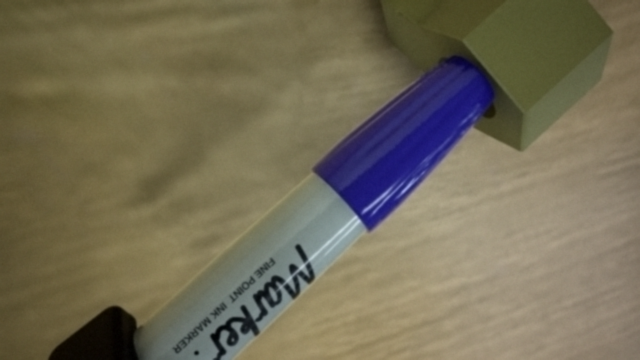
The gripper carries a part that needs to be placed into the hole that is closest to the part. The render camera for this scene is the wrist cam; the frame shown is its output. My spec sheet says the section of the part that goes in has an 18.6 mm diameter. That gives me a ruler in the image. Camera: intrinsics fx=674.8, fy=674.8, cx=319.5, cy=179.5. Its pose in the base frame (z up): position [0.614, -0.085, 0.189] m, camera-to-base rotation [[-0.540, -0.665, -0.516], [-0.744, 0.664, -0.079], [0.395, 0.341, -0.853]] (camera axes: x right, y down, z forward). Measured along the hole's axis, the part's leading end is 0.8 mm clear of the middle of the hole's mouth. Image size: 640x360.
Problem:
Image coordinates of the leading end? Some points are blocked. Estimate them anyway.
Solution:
(471, 78)

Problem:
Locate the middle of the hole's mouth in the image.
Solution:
(466, 88)

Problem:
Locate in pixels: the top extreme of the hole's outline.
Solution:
(439, 58)

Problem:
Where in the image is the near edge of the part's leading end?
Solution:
(480, 70)

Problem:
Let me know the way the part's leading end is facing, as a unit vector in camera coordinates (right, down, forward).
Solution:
[0.73, -0.67, 0.10]

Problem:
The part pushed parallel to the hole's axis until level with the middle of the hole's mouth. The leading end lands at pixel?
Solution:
(474, 76)

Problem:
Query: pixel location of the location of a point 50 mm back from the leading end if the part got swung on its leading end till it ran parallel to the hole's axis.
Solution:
(319, 215)

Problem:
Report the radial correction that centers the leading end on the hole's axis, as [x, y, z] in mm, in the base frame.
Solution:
[-6.3, 0.0, -8.0]

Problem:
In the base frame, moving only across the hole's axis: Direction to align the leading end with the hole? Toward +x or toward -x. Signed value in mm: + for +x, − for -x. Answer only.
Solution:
-6.3

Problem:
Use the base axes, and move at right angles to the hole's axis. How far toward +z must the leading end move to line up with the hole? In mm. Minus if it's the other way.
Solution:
-8.0

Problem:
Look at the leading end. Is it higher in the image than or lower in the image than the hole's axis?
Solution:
Higher

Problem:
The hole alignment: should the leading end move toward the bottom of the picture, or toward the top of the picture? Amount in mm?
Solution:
Down, 0.8 mm

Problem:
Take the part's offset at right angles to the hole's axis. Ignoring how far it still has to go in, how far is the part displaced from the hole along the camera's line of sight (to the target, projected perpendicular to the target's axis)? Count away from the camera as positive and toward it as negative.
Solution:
-10.2 mm

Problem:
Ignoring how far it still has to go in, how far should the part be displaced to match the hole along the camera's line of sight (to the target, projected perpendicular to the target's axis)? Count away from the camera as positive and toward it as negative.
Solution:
+10.2 mm

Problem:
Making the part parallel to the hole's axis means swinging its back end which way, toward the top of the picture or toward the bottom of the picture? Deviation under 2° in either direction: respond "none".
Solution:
none

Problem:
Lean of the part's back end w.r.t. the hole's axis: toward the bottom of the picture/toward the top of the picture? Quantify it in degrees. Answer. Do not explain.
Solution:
Down, 1°

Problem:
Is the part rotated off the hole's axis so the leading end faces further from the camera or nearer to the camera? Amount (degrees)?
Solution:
Further, 1°
